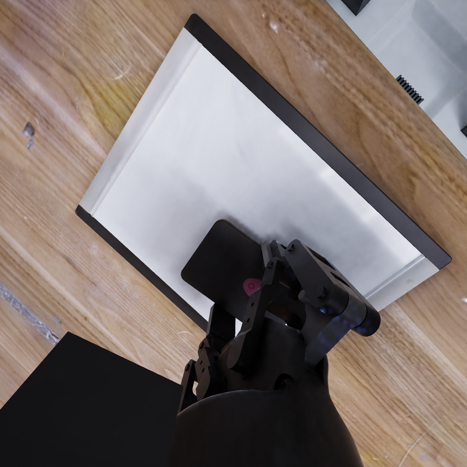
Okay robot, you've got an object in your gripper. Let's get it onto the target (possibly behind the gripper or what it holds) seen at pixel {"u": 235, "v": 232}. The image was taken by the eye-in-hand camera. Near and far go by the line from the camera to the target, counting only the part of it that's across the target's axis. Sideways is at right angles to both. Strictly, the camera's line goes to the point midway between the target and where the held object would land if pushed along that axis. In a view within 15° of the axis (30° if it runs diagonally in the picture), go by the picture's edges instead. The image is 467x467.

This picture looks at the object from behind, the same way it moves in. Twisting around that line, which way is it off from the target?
Counterclockwise.
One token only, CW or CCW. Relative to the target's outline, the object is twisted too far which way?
CCW
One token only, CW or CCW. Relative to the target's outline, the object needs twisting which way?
CW
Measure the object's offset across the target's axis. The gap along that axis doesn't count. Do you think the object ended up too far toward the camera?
No
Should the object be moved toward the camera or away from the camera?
toward the camera
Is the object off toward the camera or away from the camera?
away from the camera
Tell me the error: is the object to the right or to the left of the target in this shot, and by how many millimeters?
To the right, 28 millimeters
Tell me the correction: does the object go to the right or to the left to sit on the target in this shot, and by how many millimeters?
To the left, 28 millimeters
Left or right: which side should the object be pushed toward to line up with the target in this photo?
left
